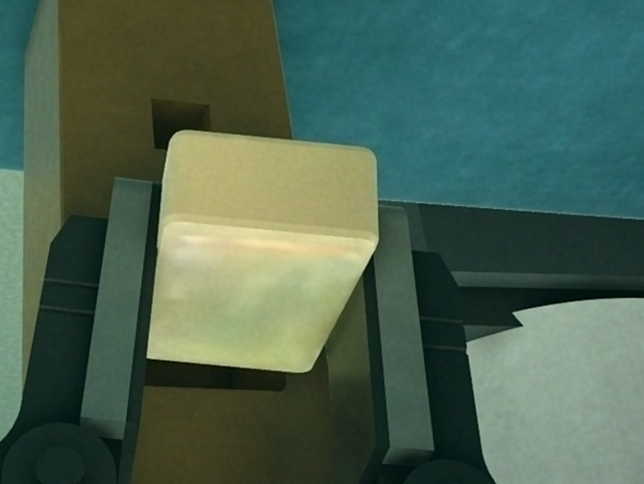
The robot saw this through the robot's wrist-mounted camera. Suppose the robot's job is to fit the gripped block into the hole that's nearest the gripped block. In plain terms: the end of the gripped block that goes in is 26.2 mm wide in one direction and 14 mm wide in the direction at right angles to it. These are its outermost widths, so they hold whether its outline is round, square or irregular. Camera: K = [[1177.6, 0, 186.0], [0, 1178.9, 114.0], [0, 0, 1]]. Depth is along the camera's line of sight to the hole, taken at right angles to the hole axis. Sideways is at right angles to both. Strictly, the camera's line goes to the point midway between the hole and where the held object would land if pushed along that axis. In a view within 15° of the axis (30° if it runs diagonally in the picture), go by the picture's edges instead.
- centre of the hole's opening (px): [201, 342]
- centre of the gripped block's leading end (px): [223, 327]
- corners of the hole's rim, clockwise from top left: [116, 292], [276, 303], [287, 392], [120, 384]
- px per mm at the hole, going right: 6.0
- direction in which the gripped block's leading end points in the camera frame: [-0.10, 0.57, 0.82]
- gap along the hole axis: 19.8 mm
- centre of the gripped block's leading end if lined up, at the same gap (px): [237, 286]
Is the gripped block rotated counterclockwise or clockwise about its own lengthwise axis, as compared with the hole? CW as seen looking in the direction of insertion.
clockwise
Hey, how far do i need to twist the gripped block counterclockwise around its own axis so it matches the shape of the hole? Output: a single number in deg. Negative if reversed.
8
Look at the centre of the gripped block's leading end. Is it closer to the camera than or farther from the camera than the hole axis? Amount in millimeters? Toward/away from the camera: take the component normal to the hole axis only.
7.5 mm closer
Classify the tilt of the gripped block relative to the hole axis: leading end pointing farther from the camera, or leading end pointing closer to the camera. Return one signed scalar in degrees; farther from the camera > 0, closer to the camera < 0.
7
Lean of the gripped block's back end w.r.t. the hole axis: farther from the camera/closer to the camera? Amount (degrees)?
7° closer
